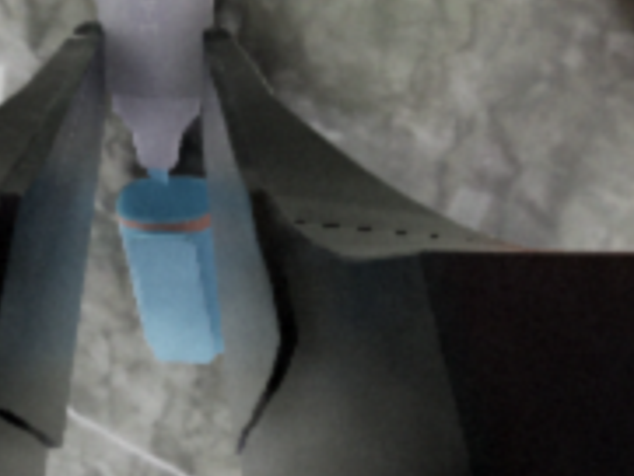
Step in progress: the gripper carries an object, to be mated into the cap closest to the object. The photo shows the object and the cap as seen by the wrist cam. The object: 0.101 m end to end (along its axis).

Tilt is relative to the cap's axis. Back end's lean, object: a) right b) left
a

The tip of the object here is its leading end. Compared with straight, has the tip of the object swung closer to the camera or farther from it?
farther

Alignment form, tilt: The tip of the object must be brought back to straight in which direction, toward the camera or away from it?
The tip must be brought back 3.0° toward the camera.

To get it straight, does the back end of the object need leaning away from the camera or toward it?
Away from the camera
